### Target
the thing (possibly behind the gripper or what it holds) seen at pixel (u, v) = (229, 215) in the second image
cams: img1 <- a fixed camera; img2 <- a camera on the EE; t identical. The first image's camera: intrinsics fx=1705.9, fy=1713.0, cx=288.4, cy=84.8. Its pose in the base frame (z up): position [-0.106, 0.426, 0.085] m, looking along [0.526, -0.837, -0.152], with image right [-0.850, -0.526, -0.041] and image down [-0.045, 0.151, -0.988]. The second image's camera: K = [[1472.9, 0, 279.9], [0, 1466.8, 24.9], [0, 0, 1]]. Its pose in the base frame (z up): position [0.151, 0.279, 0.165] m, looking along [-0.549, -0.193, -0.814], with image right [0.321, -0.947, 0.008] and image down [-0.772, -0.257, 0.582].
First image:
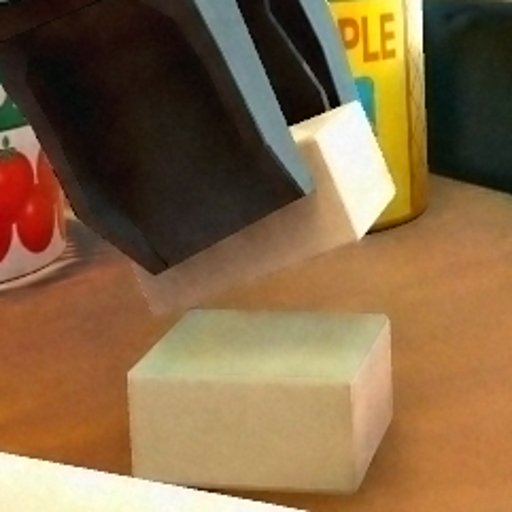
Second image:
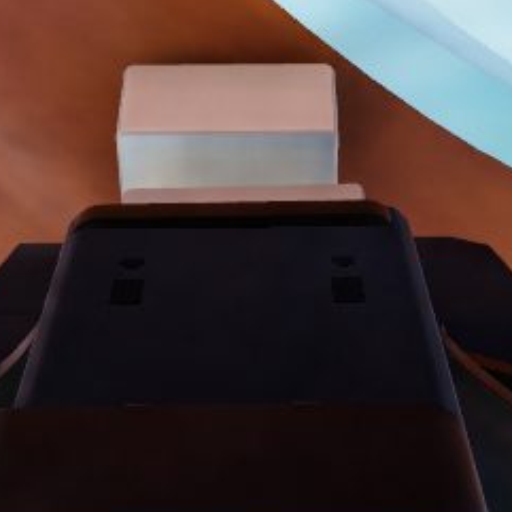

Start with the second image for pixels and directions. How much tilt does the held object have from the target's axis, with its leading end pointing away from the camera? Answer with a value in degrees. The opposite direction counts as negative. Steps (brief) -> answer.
If it were straight, the held object would be seen about 46° from end-on
It's seen about 24° from end-on
Its rear end leans 46 - 24 = 22° nearer to the camera, so its leading end points further from the camera
Final answer: 22
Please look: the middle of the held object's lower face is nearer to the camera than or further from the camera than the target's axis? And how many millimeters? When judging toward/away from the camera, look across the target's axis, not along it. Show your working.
The second image: leading end at (245, 289), target at (229, 215)
The first image: leading end at (282, 254), target at (263, 340)
Let g be the gap along the axis, d the offset away from the second image's camera, and s the offset to the right in the second image
s ≈ 2.4 mm
In the second image it looks 9.6 mm out along the axis: 0.68 g + 0.73 d - 0.01 s = 9.6
In the first image it looks 11.4 mm out along the axis: 0.96 g - 0.08 d + 0.28 s = 11.4
Solving: g = 11.4 mm, d = 2.6 mm
Final answer: Further, 2.6 mm
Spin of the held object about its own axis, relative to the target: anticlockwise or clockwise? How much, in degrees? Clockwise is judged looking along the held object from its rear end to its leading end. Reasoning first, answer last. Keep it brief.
Across its leading end, its midline runs from (127, 291) to (363, 286)
Matched to the target, that would run from (127, 290) to (363, 287)
So it's rolled about 1° anticlockwise
Final answer: Anticlockwise, 1 degree
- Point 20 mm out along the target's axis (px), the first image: (257, 195)
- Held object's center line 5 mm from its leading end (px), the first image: (268, 220)
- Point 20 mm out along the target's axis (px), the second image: (225, 323)
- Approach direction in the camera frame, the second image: [-0.01, -0.58, 0.81]
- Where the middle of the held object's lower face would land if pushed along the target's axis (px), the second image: (246, 229)
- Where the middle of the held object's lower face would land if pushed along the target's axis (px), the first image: (285, 336)
